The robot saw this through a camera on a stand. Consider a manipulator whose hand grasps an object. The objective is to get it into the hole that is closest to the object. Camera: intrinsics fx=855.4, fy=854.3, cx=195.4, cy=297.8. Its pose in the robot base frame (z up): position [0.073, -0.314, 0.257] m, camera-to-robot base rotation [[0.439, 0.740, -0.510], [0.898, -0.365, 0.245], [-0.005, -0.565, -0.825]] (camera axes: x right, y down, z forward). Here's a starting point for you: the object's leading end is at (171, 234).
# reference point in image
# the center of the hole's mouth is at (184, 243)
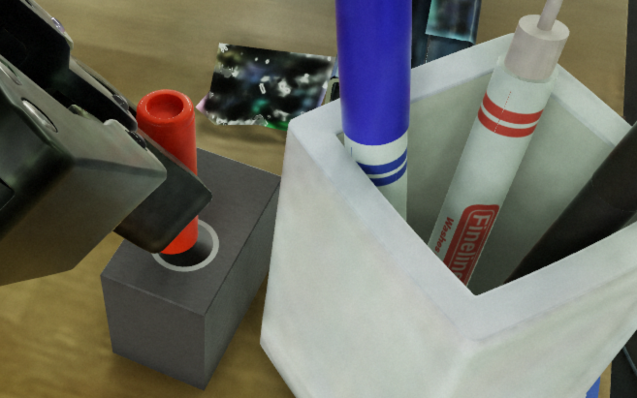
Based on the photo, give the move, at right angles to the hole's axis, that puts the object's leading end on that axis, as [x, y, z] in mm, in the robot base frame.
[-0.1, 3.7, 0.0]
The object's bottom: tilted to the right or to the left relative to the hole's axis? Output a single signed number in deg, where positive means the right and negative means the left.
0
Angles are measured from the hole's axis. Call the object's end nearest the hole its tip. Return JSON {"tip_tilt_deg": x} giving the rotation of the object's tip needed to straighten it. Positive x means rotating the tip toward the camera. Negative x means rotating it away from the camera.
{"tip_tilt_deg": -3}
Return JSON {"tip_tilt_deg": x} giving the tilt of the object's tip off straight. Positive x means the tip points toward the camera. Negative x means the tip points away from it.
{"tip_tilt_deg": 3}
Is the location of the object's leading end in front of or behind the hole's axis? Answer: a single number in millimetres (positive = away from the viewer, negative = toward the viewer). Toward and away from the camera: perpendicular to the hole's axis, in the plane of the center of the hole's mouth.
-2
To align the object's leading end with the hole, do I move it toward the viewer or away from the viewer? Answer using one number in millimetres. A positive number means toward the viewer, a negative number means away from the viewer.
-2
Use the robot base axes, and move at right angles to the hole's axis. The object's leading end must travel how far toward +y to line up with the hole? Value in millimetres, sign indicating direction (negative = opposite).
4
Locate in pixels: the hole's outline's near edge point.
(185, 266)
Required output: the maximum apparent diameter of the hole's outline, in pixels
58 px
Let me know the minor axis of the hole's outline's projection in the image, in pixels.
45 px
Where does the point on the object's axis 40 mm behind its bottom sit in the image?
(165, 122)
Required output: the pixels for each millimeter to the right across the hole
3.6
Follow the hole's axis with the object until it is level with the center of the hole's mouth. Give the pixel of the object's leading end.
(172, 248)
